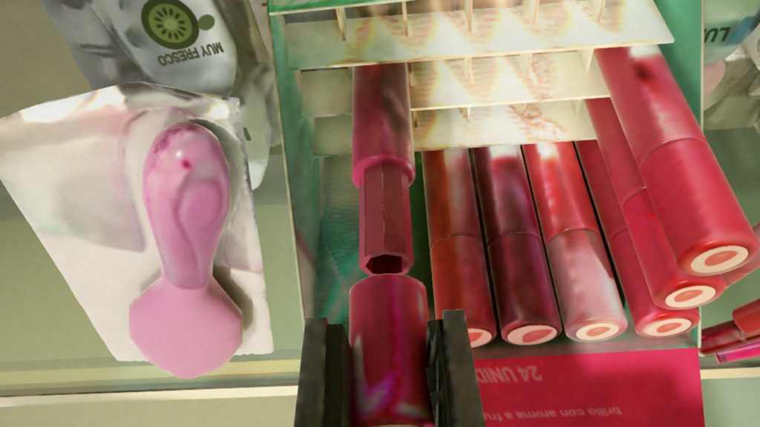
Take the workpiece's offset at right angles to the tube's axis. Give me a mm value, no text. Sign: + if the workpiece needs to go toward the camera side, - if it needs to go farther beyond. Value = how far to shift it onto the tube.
-3.4
